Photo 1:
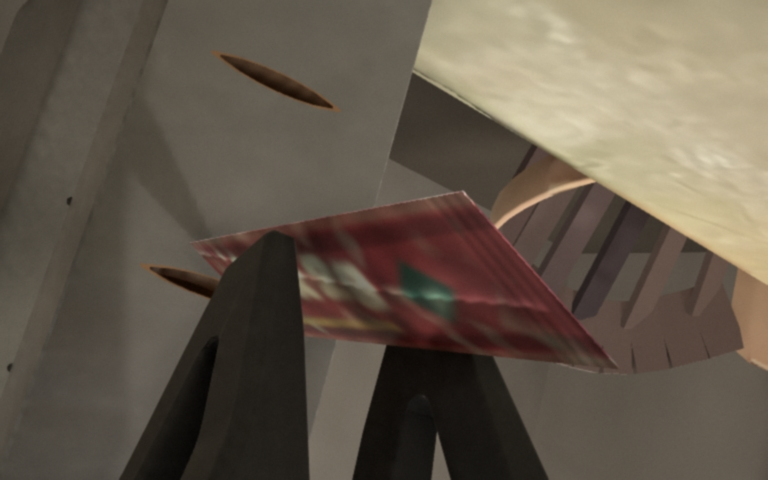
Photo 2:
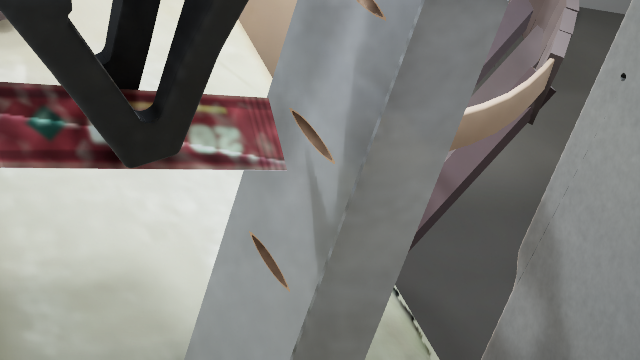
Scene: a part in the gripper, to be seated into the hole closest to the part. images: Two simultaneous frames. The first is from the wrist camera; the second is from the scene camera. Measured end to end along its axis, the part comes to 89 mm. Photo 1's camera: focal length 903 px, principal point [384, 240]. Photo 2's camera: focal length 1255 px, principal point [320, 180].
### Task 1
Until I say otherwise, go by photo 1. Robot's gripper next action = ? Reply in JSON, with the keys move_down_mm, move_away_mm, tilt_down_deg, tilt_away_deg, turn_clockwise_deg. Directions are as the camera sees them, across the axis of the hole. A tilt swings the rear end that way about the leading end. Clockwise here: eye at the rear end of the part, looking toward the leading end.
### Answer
{"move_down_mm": -0.2, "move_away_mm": -0.1, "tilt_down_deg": -1, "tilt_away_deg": 0, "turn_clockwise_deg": 0}
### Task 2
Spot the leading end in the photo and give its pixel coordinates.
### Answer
[233, 289]
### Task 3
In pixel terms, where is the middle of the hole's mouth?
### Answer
[213, 289]
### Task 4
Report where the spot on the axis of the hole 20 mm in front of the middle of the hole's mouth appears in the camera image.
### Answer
[251, 287]
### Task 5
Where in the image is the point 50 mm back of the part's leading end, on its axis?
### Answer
[363, 286]
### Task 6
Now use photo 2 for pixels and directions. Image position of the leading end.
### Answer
[278, 133]
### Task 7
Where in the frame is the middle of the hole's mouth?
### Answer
[311, 135]
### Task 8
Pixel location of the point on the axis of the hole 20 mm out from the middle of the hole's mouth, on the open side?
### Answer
[249, 133]
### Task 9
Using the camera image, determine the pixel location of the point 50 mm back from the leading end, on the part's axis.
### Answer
[110, 127]
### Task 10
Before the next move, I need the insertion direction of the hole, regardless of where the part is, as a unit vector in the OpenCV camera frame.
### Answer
[0.85, 0.00, 0.52]
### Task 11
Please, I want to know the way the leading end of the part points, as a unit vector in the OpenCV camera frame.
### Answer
[0.85, 0.01, 0.53]
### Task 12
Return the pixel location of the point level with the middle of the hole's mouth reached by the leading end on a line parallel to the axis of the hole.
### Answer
[311, 134]
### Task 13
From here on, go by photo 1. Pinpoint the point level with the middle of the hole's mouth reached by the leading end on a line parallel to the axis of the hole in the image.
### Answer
[214, 289]
